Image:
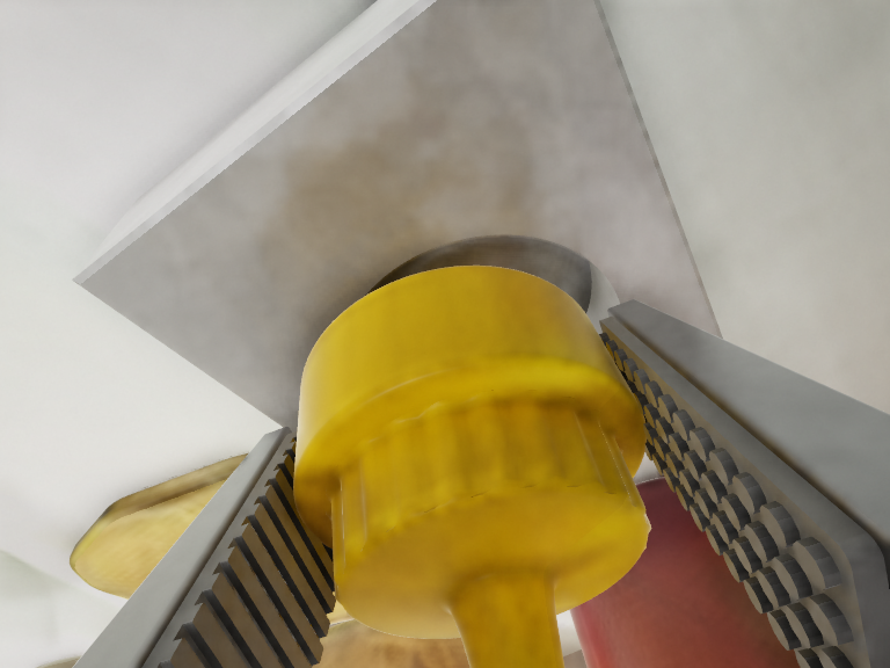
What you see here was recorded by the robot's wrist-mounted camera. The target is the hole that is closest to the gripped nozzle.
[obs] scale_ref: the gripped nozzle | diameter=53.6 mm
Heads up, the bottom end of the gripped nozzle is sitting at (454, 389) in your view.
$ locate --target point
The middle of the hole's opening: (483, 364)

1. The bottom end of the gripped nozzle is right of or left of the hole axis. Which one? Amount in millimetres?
left, 6.5 mm
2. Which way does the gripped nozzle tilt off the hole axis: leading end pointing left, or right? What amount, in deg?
left, 1°
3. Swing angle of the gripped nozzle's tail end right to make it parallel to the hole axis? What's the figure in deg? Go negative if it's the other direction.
-1
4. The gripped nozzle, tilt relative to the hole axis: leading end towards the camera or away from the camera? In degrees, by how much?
towards, 3°
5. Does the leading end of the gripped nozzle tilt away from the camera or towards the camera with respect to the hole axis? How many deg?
towards, 3°
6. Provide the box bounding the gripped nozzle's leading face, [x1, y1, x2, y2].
[301, 264, 596, 476]
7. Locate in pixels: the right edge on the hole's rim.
(624, 330)
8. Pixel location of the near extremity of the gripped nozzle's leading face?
(420, 270)
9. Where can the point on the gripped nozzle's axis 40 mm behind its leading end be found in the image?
(509, 626)
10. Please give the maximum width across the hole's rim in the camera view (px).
291 px
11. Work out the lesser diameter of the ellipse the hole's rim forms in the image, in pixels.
213 px
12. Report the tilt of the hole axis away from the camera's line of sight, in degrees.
44°
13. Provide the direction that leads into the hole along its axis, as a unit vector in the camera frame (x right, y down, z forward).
[-0.13, -0.62, 0.77]
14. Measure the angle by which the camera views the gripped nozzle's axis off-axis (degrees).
48°
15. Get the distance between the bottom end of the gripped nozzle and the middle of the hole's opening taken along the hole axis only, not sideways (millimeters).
5.1 mm
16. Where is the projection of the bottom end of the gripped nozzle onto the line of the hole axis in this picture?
(489, 383)
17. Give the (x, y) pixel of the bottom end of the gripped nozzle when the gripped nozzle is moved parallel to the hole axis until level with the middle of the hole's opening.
(450, 370)
